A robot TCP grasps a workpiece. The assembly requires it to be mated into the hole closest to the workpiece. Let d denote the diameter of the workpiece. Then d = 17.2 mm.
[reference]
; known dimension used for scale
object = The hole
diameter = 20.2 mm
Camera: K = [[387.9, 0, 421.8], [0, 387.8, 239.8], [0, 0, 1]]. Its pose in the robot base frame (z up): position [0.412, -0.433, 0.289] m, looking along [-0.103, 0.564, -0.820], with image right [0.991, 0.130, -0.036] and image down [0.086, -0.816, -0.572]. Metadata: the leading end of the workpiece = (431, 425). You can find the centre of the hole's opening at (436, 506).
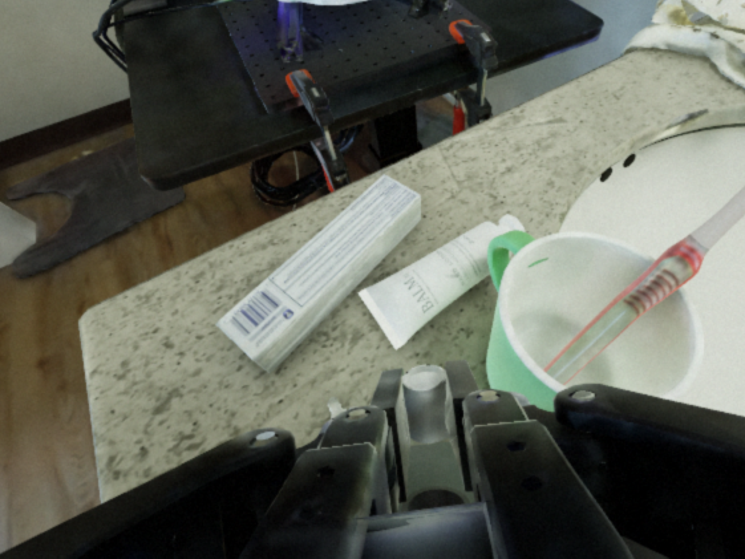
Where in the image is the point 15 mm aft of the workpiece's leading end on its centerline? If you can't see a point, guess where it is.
(425, 384)
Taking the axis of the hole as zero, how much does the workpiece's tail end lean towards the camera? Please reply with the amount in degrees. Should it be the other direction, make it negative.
15
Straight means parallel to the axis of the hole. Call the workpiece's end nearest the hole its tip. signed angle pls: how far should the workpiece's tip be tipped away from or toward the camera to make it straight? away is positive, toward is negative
-15°
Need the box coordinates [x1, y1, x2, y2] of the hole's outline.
[407, 489, 465, 526]
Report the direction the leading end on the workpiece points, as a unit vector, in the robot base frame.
[0.20, -0.65, -0.74]
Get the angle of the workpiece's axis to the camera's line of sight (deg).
52°
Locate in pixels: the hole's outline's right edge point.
(465, 504)
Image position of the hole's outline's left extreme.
(407, 508)
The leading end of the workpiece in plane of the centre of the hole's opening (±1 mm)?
no
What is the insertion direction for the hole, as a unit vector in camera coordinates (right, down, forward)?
[0.06, 1.00, -0.05]
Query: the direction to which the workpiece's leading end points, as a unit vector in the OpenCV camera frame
[0.14, 0.97, 0.22]
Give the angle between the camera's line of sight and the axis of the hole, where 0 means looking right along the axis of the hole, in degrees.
58°
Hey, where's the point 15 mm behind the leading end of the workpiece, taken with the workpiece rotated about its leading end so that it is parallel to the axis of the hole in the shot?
(428, 378)
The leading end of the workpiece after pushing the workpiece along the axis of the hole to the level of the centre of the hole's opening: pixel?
(438, 532)
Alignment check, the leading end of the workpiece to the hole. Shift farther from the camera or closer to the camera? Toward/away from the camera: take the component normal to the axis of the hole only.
farther
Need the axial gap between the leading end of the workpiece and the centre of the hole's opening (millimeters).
33 mm
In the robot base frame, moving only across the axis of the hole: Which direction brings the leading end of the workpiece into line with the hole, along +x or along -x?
-x
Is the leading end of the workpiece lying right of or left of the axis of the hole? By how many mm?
0 mm
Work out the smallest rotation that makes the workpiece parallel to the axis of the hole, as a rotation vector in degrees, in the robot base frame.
[-16, -1, -4]
